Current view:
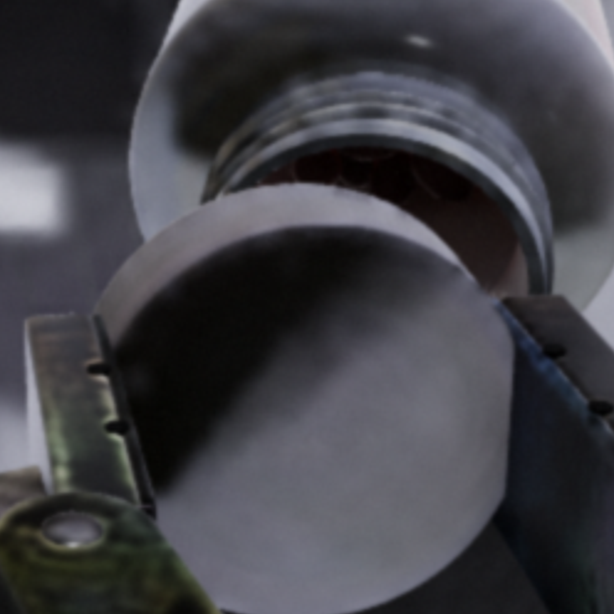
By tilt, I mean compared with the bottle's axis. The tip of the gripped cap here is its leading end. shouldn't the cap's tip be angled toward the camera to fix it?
yes
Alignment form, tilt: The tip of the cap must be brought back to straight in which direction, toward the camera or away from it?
The tip must be brought back 8° toward the camera.
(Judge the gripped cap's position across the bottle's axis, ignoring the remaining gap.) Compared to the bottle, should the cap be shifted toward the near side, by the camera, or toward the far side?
Toward the near side, 4.1 mm.
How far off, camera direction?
4.1 mm too far from the camera.
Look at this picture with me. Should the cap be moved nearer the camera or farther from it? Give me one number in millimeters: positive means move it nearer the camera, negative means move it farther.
+4.1 mm
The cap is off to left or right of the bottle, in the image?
Left
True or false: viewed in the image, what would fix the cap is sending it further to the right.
True
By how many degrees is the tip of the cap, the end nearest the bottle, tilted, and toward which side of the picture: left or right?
16° to the left
